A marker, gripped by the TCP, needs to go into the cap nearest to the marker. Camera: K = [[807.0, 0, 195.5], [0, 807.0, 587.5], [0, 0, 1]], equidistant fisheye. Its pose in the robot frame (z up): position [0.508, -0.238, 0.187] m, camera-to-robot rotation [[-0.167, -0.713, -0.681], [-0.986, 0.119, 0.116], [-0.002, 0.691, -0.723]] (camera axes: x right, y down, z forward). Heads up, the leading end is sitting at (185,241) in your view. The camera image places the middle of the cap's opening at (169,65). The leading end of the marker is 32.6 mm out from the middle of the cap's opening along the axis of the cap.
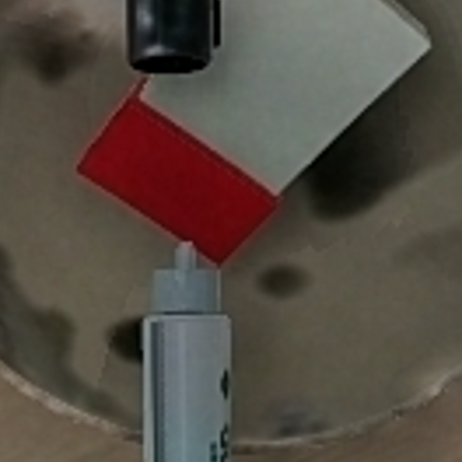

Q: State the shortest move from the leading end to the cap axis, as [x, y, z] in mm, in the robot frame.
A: [-0.2, 2.4, -1.4]

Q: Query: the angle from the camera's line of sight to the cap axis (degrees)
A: 74 degrees

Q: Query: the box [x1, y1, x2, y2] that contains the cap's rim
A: [133, 55, 206, 74]

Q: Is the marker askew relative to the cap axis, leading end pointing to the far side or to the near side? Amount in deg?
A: far side, 4 degrees

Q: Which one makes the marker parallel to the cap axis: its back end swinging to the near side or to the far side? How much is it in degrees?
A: far side, 4 degrees

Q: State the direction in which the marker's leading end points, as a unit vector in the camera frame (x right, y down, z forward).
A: [-0.01, -0.95, -0.30]

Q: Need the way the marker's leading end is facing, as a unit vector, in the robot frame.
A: [0.89, -0.14, -0.44]

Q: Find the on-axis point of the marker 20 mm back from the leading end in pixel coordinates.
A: (186,355)

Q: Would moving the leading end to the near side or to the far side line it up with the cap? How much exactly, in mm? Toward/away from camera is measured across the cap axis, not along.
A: Unclear from this view: probably between 6.0 mm to the near side and 5.0 mm to the far side. A closer look or another angle would help.

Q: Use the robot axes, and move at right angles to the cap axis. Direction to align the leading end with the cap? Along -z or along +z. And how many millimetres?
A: Can't tell exactly from this view: probably between 7.0 mm -z and 5.0 mm +z. A closer look or another angle would help.

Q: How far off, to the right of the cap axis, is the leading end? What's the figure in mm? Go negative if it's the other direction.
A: +2.3

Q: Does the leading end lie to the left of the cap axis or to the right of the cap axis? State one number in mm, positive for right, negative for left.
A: +2.3

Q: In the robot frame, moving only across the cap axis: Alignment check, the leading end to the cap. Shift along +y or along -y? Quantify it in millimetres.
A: +y, 2.4 mm

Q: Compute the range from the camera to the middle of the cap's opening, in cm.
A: 14.9 cm
